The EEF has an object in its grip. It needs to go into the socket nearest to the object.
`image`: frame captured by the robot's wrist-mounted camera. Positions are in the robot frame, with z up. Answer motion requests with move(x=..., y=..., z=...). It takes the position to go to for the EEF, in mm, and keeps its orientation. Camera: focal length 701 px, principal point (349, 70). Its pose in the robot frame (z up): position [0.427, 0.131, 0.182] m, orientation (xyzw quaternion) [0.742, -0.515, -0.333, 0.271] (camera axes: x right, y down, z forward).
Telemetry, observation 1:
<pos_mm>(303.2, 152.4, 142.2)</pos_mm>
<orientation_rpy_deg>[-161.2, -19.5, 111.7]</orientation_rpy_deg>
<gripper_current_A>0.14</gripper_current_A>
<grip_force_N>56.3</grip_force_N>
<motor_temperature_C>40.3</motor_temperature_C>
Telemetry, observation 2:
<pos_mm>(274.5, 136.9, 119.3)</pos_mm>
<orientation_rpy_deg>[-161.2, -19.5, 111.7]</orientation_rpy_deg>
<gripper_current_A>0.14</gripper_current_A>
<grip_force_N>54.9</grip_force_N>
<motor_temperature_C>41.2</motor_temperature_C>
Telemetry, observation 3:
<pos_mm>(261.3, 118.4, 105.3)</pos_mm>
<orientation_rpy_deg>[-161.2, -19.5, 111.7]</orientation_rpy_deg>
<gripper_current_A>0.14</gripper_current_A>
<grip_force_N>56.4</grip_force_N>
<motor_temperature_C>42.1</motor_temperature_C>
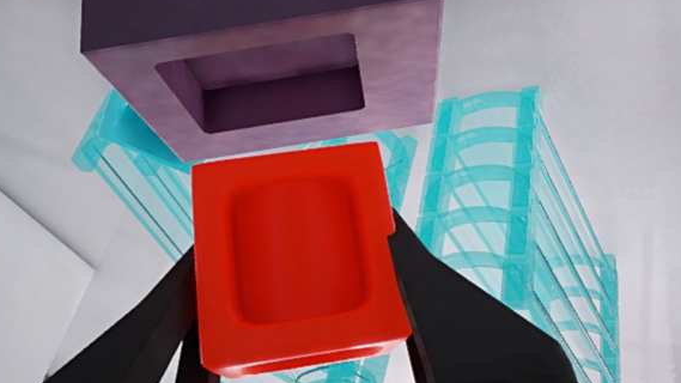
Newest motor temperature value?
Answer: 42.1 C

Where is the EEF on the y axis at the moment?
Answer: 118.4 mm

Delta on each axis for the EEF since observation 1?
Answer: (-41.9, -34.0, -36.9)

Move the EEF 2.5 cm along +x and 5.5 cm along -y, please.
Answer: move(x=286.3, y=63.4, z=105.3)

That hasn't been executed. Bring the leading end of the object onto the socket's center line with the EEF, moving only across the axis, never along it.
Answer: move(x=263.1, y=120.7, z=106.6)
